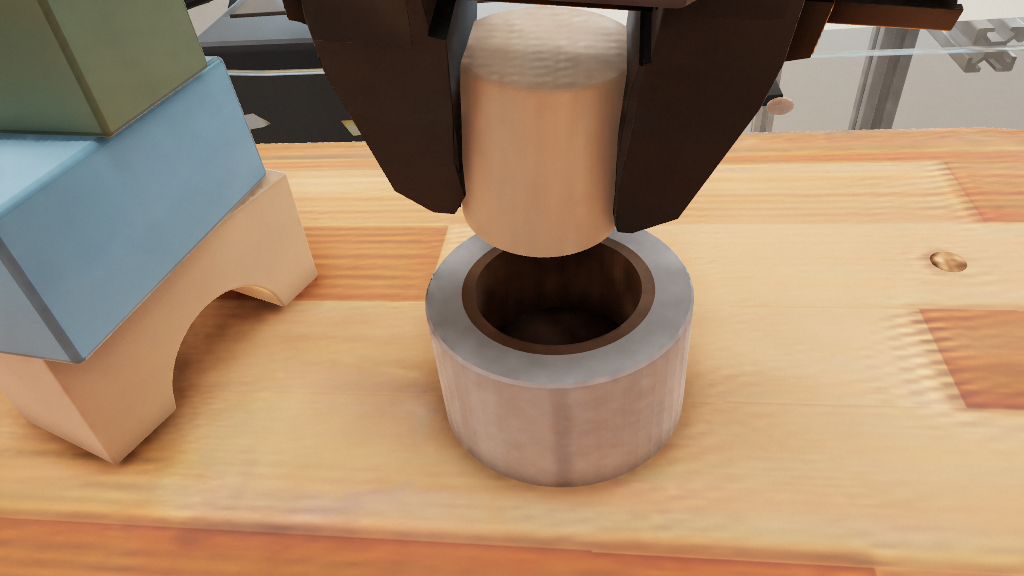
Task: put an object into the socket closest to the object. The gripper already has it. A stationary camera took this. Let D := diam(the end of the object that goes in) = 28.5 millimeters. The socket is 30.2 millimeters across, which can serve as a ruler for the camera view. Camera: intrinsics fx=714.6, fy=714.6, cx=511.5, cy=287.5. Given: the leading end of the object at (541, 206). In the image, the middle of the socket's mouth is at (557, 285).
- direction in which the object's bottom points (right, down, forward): [0.01, 0.72, 0.69]
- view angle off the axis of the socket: 50°
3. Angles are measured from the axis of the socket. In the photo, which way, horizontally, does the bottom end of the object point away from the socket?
Left
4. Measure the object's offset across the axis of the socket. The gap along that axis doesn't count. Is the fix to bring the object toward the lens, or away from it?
Toward the lens, 8.4 mm.
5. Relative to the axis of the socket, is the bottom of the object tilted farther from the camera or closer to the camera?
farther
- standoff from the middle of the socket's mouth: 0.0116 m
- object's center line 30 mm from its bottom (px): (545, 46)
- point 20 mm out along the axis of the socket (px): (552, 191)
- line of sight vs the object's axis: 53°
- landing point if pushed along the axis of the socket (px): (544, 258)
